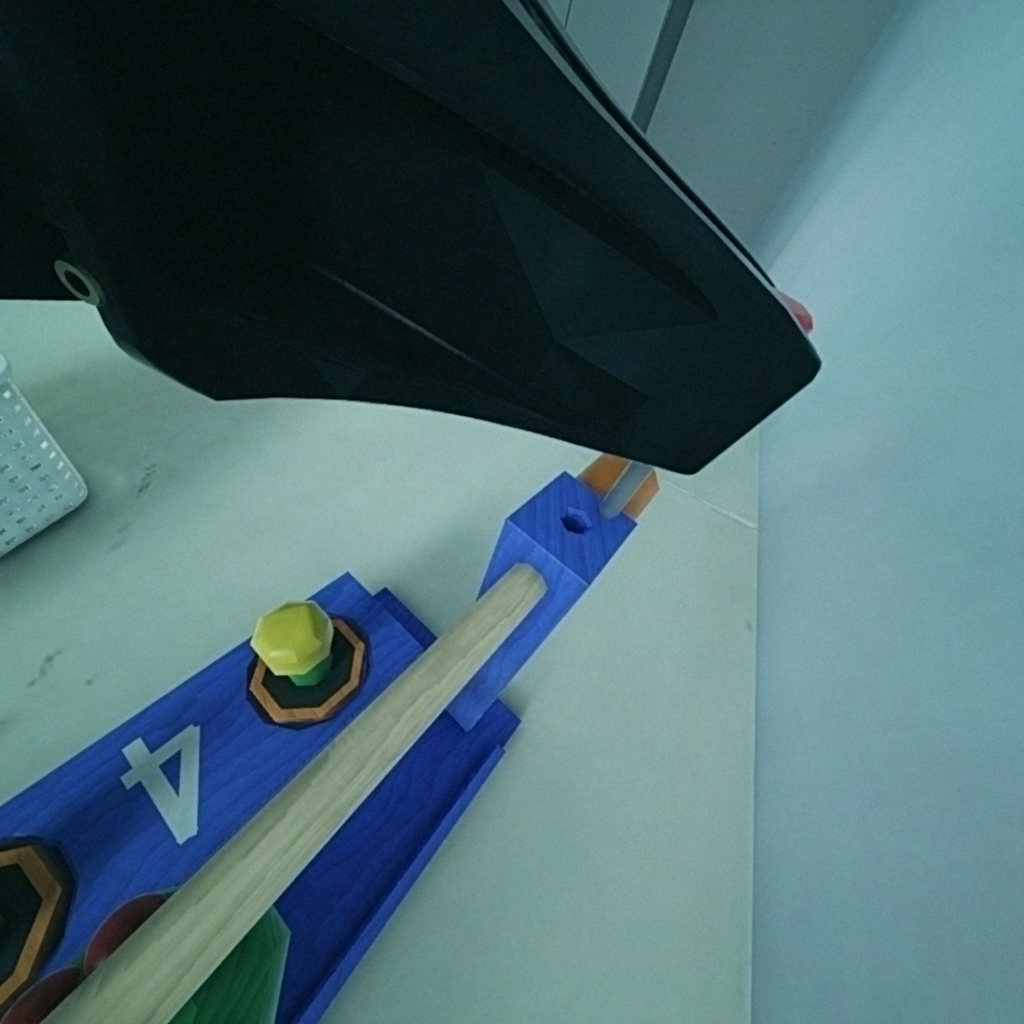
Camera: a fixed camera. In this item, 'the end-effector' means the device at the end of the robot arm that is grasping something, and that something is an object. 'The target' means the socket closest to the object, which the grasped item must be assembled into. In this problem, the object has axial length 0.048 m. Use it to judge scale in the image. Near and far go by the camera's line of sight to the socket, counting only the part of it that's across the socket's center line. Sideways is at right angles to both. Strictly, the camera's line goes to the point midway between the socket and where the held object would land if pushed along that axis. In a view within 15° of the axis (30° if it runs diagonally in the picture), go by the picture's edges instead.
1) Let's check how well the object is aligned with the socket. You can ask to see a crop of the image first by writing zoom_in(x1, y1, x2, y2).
zoom_in(540, 460, 660, 580)
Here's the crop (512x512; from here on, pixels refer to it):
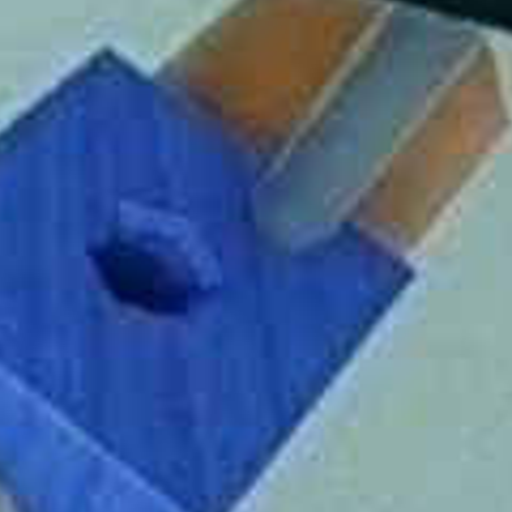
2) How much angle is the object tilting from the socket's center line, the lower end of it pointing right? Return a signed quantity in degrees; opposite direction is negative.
-1
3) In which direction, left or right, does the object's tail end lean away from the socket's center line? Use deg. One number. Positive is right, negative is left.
1
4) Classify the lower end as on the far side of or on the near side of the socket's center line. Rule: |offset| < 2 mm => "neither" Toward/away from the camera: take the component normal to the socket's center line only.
far side
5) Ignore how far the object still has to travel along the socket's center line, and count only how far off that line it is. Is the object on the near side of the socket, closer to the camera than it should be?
No
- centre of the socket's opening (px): x=152, y=261
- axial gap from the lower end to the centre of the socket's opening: 1.1 mm
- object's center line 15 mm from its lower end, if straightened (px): x=407, y=44
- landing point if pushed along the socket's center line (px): x=261, y=255
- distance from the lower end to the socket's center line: 6.6 mm
